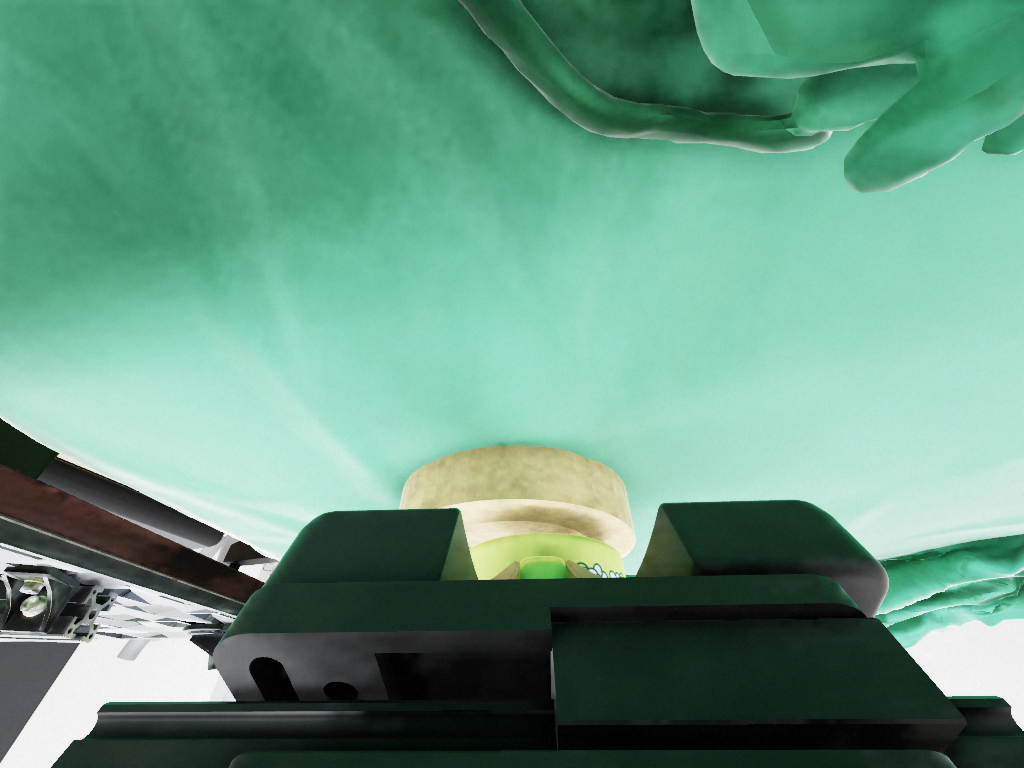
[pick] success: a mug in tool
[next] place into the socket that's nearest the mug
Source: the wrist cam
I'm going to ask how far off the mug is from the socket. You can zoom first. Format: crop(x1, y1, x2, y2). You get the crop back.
crop(340, 280, 700, 640)
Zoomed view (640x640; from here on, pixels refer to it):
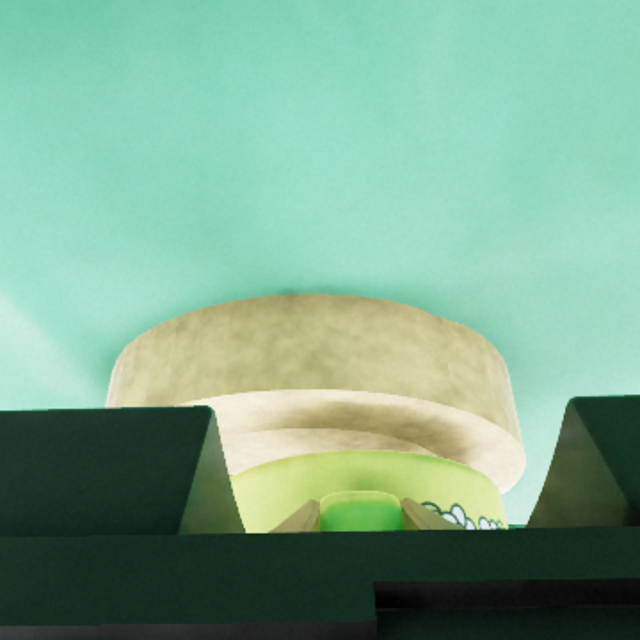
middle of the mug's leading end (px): (354, 498)
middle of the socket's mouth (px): (310, 480)
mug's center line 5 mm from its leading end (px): (355, 516)
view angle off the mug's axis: 74 deg
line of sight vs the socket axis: 73 deg
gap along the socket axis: 12.1 mm
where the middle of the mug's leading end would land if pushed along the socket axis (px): (352, 456)

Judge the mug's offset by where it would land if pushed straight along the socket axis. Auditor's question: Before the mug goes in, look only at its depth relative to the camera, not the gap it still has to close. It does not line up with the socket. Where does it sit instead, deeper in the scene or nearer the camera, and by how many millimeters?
Nearer the camera, 21.6 mm

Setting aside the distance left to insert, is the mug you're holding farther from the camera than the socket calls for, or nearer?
Nearer
